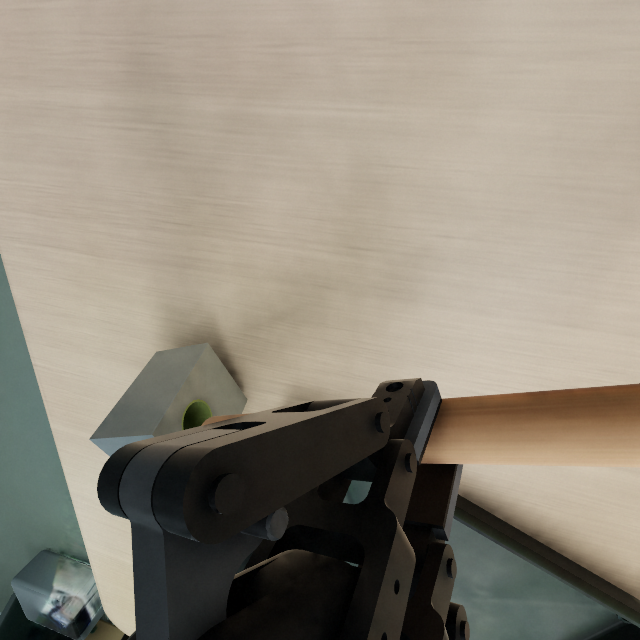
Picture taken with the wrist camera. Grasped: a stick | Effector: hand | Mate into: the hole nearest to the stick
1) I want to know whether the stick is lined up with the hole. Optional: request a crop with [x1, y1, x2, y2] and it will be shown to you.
[150, 370, 290, 510]
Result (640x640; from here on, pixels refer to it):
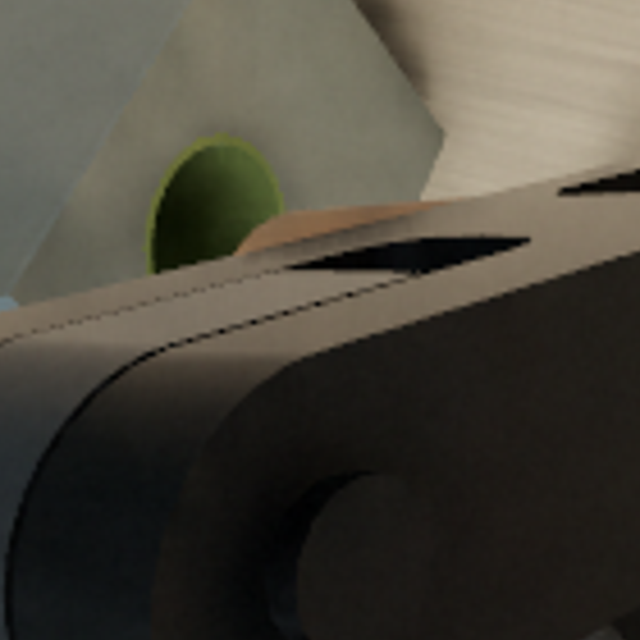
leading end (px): (289, 307)
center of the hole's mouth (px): (220, 240)
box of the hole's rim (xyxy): [152, 144, 281, 341]
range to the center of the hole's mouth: 23.4 cm
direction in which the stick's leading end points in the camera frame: [-0.83, 0.20, 0.52]
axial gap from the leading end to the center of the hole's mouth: 16.5 mm
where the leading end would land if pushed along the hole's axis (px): (184, 314)
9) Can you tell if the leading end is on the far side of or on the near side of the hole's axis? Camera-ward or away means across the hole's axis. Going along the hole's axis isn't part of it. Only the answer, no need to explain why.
near side
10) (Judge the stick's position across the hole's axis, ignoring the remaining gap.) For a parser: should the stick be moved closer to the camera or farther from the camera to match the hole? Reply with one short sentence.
It should be moved farther from the camera.
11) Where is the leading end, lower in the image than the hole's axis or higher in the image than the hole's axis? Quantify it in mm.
8.9 mm lower
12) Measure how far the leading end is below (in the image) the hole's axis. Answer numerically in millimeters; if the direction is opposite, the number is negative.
+8.9
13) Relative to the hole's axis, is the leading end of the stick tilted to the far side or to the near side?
far side
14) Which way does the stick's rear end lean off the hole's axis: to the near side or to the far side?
near side
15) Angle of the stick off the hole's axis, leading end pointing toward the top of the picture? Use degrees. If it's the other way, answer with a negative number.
+1
